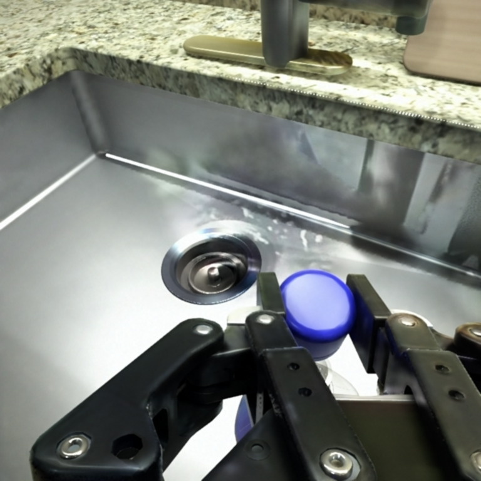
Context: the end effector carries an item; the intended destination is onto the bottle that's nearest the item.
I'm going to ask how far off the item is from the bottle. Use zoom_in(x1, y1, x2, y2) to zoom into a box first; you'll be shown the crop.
zoom_in(220, 280, 390, 450)
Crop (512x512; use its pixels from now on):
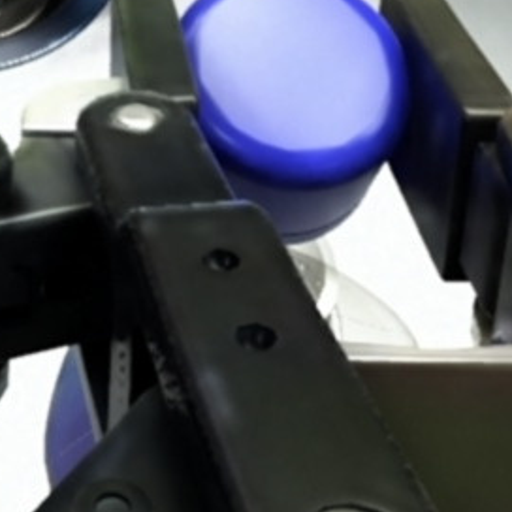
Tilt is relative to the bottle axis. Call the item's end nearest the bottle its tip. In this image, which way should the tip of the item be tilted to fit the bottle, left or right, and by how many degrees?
Right, 7 degrees
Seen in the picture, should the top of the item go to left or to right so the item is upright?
left
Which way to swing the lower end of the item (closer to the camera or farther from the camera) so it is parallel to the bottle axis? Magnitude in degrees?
Closer, 7 degrees
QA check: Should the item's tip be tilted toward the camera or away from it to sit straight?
The tip should be tilted 7° toward the camera.
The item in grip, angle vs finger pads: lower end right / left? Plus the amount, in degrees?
0 degrees
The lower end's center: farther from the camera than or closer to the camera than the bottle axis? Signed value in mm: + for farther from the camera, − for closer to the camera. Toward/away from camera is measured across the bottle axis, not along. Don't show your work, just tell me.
+2.7
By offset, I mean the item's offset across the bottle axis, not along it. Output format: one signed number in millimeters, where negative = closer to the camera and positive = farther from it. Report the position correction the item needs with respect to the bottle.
-2.7
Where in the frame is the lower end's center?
(264, 139)
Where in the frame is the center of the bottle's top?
(253, 267)
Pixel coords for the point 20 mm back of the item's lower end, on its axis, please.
(289, 70)
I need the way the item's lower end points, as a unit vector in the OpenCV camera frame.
[-0.03, 0.59, 0.81]
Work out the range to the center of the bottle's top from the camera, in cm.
20.3 cm
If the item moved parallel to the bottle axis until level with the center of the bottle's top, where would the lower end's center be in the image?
(255, 251)
